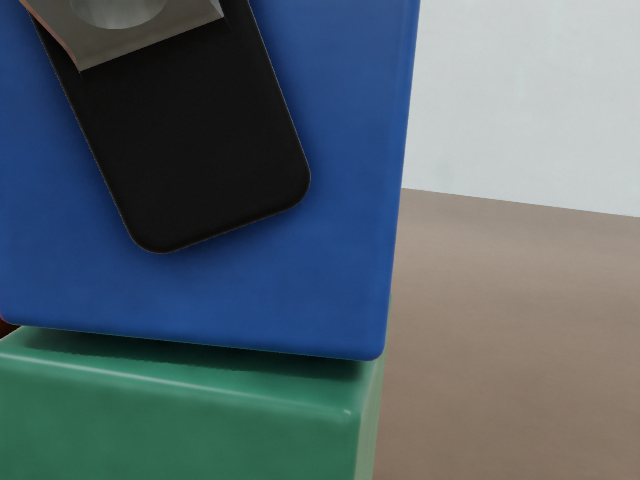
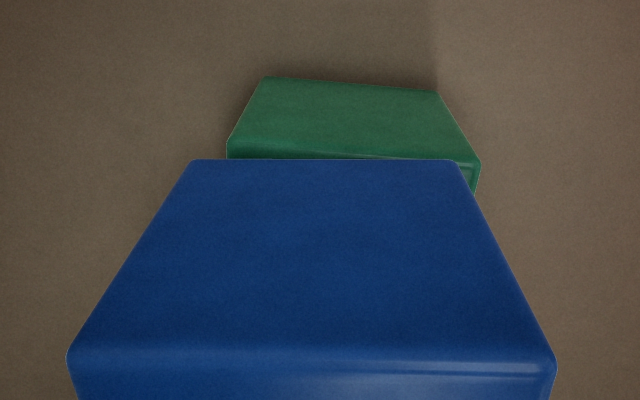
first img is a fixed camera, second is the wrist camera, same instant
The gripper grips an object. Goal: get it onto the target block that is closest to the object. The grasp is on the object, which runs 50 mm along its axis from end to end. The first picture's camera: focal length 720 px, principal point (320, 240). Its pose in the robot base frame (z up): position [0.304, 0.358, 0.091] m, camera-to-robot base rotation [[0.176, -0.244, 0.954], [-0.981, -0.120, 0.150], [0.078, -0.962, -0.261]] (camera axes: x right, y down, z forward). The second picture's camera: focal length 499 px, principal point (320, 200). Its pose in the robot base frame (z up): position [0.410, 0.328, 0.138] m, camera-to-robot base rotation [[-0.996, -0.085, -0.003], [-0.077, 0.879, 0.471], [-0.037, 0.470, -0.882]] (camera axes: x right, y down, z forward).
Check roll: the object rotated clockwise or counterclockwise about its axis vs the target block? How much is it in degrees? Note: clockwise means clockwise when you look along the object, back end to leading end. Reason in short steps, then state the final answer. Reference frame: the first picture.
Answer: Across its leading end, its midline runs from (74, 270) to (383, 300)
Matched to the target block, that would run from (80, 266) to (382, 305)
So it's rolled about 5° counterclockwise
Answer: Counterclockwise, 5 deg

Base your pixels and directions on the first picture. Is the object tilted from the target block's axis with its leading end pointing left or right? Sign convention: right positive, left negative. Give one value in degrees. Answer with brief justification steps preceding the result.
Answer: Leading end at (226, 285)
10 mm back along its center line: (228, 223)
If it were straight, that would be at (229, 223)
The difference has a component of 0.4 px left
At about 6.53 px/mm, that's 0.4 / 6.53 = 0.1 mm
Its back end leans asin(0.1 / 10) = 1° that way, so its leading end points right
Answer: 1

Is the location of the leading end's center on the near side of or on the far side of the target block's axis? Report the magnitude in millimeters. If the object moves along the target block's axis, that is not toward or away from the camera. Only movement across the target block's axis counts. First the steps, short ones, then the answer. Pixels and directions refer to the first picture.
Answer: The first picture: leading end at (226, 285), target block at (220, 310)
The second picture: leading end at (323, 265), target block at (342, 258)
Let g be the gap along the axis, d the offset away from the first picture's camera, and s the offset to the right in the first picture
s ≈ 0.8 mm
In the first picture it looks 4.0 mm out along the axis: 0.93 g + 0.36 d = 4.0
In the second picture it looks -4.0 mm across the axis (right is positive): -0.98 d - 0.19 s = -4.0
Solving: g = 2.8 mm, d = 3.9 mm
Answer: Far side, 3.9 mm
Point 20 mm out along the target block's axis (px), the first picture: (225, 182)
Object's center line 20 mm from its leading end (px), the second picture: (319, 334)
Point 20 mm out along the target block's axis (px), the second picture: (342, 323)
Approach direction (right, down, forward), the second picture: [0.04, -0.47, 0.88]
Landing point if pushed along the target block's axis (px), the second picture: (323, 258)
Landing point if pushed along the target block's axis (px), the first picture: (225, 301)
